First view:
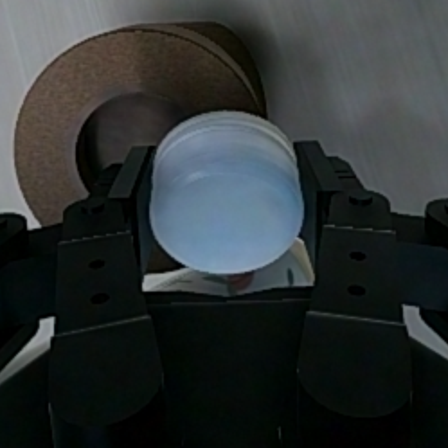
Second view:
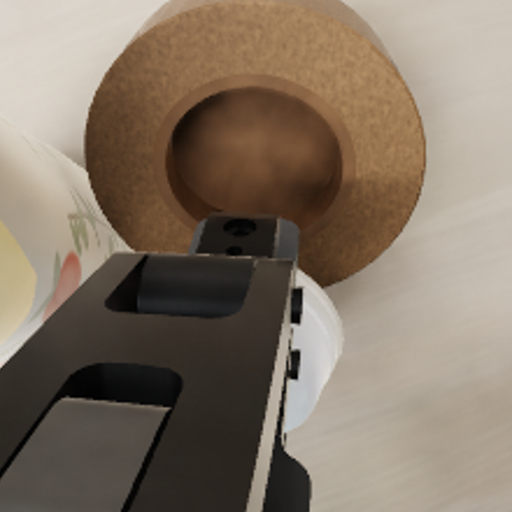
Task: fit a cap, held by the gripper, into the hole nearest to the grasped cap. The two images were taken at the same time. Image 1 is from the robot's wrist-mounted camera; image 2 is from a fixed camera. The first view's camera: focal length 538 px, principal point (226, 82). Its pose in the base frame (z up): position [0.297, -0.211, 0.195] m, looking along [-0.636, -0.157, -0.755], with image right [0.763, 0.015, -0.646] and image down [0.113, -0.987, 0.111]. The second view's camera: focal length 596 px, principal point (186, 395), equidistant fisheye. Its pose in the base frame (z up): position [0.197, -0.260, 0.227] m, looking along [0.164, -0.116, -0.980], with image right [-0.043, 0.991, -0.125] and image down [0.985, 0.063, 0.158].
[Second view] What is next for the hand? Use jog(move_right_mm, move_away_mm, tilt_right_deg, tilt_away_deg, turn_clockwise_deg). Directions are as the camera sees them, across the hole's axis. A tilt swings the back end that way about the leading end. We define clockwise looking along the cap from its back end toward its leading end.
jog(-3.9, -27.8, 19, -2, 0)
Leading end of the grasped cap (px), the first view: (225, 171)
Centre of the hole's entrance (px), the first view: (140, 156)
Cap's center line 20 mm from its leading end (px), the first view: (227, 220)
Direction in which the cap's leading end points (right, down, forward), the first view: [-0.03, -0.48, 0.88]
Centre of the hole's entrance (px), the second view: (253, 169)
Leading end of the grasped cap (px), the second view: (261, 320)
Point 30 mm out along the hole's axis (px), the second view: (248, 237)
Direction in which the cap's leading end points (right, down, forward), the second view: [0.45, -0.71, 0.54]
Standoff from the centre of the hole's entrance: 24.7 mm
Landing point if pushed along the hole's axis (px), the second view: (264, 259)
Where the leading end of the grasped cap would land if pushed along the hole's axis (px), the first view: (224, 147)

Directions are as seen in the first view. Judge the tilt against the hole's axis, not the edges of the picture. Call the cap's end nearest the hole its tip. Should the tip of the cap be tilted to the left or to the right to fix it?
The tip should be tilted to the right.

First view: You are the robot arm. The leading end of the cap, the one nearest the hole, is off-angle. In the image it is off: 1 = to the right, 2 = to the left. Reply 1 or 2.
2
